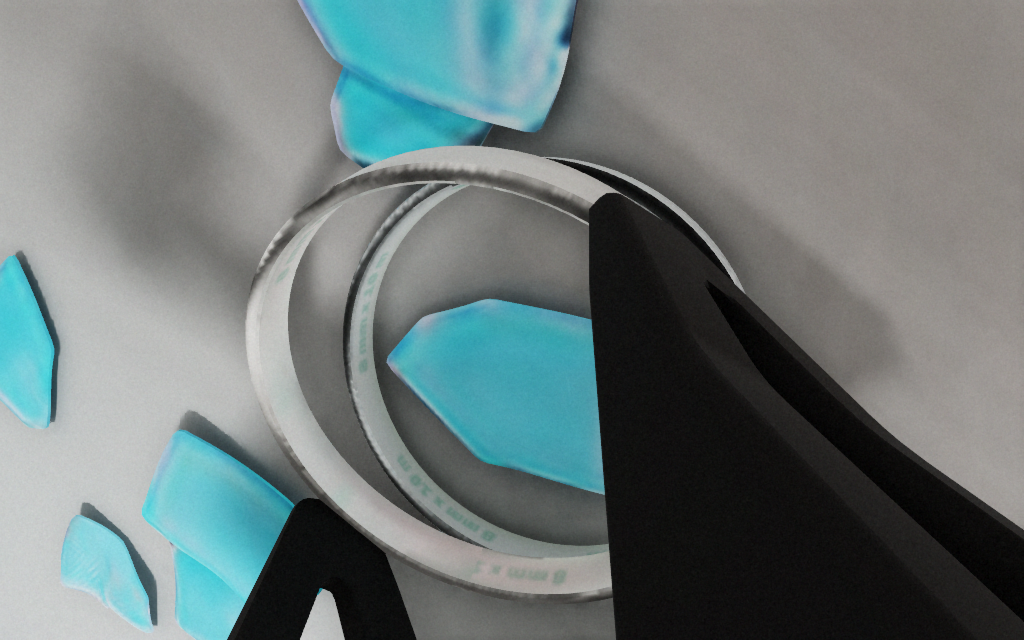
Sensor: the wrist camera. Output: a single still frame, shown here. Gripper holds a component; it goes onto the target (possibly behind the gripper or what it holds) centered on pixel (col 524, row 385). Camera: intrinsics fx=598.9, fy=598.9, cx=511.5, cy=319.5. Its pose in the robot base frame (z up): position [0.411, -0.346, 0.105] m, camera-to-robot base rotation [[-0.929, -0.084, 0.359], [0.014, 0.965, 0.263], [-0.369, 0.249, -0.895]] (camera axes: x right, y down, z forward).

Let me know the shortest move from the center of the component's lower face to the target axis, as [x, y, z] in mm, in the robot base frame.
[-2.7, 2.1, 0.0]
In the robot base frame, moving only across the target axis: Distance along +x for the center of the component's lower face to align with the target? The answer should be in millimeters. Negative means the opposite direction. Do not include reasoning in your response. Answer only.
-2.7
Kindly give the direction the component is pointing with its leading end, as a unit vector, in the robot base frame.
[0.07, -0.24, -0.97]
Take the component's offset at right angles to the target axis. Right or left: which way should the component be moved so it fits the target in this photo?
right
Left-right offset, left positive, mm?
2.7 mm
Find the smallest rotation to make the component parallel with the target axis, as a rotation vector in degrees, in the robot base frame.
[14, 4, 0]
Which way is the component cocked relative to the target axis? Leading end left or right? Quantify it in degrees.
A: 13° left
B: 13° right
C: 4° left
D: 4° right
C
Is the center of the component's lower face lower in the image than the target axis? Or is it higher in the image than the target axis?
Higher
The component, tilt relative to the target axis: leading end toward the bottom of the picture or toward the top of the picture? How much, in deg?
14° up
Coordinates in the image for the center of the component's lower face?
(488, 393)
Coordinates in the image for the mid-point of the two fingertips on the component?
(447, 396)
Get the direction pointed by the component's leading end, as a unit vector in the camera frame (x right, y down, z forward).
[0.29, -0.48, 0.83]
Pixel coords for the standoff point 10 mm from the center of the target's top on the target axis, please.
(504, 406)
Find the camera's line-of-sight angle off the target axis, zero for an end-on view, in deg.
29
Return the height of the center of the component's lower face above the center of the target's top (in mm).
10.5
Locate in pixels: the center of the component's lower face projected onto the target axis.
(503, 407)
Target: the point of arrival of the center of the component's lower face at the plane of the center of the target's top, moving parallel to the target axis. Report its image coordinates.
(511, 373)
